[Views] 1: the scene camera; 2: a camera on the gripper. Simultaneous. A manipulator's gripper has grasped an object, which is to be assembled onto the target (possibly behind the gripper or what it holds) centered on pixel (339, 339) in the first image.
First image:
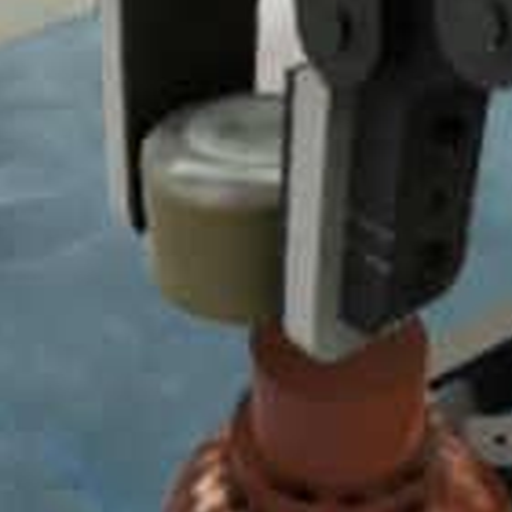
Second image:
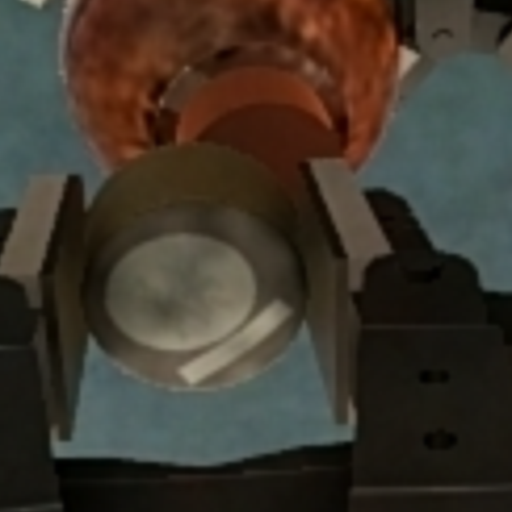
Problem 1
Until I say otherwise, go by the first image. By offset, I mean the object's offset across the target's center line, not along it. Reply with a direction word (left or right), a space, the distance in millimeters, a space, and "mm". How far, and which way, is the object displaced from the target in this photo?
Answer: left 11 mm
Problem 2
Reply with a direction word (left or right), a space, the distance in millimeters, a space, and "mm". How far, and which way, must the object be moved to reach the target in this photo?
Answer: right 11 mm
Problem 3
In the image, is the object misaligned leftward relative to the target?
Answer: Yes
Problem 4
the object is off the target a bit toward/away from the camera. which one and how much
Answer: away, 6 mm
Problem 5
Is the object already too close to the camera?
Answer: No
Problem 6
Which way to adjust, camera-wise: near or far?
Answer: Near.
